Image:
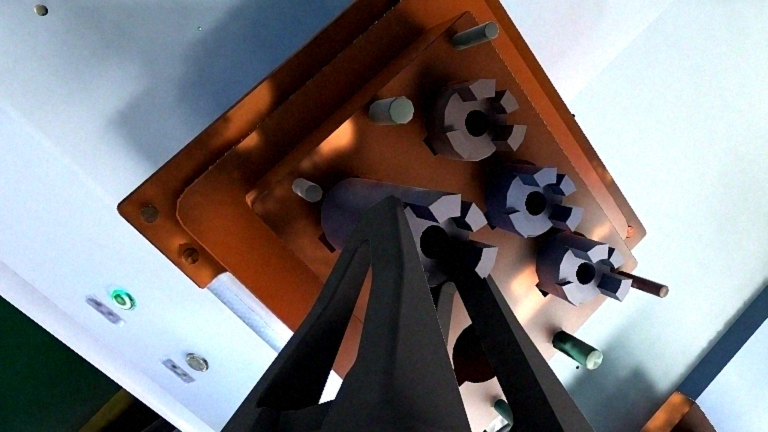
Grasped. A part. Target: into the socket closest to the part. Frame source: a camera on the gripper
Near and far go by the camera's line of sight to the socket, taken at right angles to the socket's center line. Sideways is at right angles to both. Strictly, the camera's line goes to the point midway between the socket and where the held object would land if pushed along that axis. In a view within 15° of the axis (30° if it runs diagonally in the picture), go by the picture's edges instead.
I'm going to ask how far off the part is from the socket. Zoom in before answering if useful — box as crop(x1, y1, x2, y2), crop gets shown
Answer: crop(240, 90, 500, 350)
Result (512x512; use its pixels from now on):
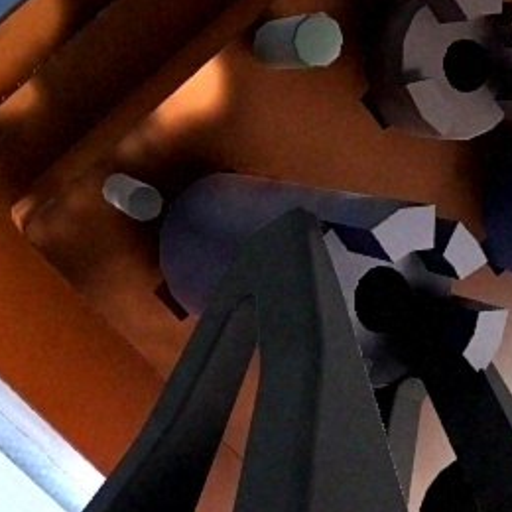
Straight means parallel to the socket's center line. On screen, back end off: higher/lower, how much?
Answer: Higher, 5.3°
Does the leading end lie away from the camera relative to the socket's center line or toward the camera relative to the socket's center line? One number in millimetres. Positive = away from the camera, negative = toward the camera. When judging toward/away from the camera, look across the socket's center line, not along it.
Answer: -2.6
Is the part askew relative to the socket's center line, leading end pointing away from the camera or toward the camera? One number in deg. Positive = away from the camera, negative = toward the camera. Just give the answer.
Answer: -8.9
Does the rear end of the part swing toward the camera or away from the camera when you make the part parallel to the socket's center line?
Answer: toward
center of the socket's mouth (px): [229, 248]
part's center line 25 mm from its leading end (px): [290, 268]
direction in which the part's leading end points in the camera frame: [-0.49, -0.14, 0.86]
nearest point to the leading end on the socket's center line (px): [237, 253]
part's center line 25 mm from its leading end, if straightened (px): [265, 270]
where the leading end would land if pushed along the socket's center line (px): [218, 243]
